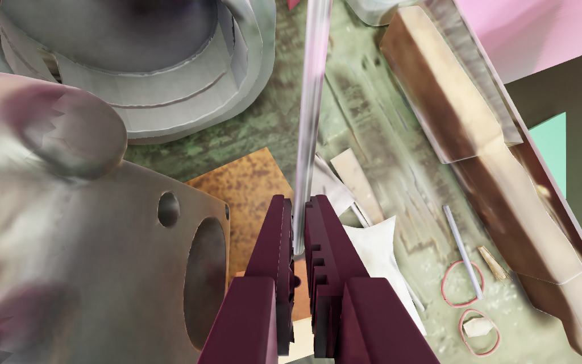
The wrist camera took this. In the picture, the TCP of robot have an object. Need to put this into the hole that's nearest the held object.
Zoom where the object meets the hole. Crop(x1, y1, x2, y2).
crop(190, 180, 360, 350)
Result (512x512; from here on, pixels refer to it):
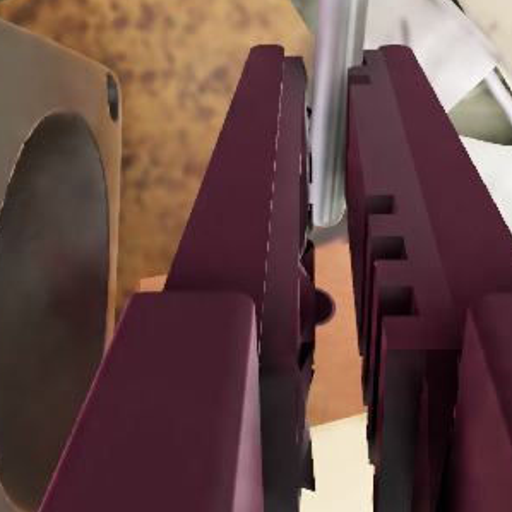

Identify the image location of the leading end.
[323, 212]

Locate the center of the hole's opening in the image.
[311, 305]

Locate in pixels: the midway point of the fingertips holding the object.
[330, 110]

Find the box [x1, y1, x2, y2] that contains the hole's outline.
[289, 289, 332, 323]

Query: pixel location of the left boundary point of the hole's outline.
[289, 302]

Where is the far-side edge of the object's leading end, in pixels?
[325, 197]

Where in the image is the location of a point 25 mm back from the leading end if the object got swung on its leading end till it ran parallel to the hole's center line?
[343, 24]

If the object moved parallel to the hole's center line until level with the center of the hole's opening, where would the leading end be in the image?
[312, 325]

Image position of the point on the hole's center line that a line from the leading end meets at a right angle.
[321, 196]

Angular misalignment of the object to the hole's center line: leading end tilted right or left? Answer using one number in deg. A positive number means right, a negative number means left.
0

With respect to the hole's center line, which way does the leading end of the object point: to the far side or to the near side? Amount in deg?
far side, 9°

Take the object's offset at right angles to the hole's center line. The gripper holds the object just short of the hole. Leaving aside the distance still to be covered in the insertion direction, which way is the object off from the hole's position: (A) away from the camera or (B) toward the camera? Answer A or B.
B

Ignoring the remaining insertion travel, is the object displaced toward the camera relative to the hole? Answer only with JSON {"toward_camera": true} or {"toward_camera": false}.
{"toward_camera": true}
